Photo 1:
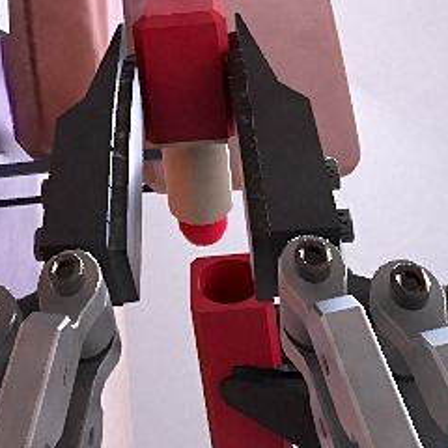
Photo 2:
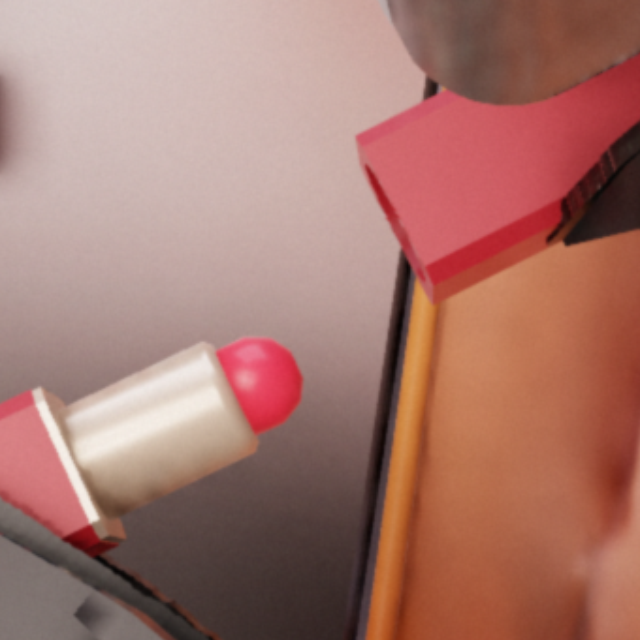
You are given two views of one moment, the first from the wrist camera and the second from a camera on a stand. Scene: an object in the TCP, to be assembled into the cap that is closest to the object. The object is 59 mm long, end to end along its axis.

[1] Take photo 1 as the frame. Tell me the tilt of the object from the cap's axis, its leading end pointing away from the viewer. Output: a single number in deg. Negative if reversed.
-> -1
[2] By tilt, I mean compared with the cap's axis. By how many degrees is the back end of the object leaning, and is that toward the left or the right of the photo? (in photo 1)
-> 2°, toward the right.
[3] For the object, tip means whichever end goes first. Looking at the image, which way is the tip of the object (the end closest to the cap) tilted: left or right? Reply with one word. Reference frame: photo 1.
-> left
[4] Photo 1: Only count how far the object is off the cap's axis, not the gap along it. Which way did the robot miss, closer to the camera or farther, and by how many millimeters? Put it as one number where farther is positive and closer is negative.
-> -9 mm
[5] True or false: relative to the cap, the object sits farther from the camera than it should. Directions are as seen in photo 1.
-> False
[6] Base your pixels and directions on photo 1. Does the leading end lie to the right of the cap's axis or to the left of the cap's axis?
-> Left
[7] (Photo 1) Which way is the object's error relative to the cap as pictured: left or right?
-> Left
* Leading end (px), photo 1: [205, 240]
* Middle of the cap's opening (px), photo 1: [229, 280]
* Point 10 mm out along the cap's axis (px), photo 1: [224, 245]
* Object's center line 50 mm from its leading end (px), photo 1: [182, 41]
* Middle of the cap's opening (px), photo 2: [395, 223]
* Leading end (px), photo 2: [296, 364]
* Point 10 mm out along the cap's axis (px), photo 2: [322, 259]
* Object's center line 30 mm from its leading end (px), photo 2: [81, 466]
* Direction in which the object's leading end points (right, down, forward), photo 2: [0.90, -0.43, -0.01]
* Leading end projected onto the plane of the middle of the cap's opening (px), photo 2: [430, 296]
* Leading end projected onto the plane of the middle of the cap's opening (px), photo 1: [215, 309]
